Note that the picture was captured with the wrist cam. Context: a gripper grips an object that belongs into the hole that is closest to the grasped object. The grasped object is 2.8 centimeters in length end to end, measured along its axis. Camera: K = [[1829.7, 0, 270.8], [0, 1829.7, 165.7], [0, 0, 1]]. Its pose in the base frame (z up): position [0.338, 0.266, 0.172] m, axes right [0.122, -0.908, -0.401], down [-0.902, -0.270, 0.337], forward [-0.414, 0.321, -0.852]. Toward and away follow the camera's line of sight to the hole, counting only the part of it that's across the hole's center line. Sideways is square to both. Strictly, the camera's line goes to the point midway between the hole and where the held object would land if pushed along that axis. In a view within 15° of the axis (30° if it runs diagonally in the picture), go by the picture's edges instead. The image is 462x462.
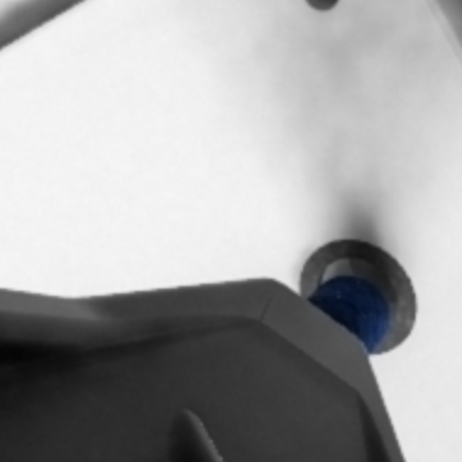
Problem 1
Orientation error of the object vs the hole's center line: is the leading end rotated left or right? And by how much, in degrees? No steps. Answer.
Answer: left, 0.5 degrees
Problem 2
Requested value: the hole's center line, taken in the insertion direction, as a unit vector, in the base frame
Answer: [0.00, 0.00, -1.00]
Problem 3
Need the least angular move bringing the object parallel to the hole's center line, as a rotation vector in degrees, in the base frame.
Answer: [-4, -7, 0]
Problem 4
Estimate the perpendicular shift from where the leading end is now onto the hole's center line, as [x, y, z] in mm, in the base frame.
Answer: [0.1, 0.5, 0.0]
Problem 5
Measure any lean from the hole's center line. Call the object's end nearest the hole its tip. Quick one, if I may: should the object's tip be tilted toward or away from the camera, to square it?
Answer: Toward
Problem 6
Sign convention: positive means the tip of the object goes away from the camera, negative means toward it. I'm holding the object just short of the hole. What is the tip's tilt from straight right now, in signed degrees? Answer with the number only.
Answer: 8.0
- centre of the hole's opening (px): (357, 298)
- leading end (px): (350, 312)
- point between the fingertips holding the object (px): (245, 362)
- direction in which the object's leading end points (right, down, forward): [0.32, -0.25, 0.92]
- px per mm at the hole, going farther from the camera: 8.3
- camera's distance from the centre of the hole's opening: 18.6 cm
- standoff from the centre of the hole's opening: 3.1 mm
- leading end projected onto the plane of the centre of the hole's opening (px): (361, 300)
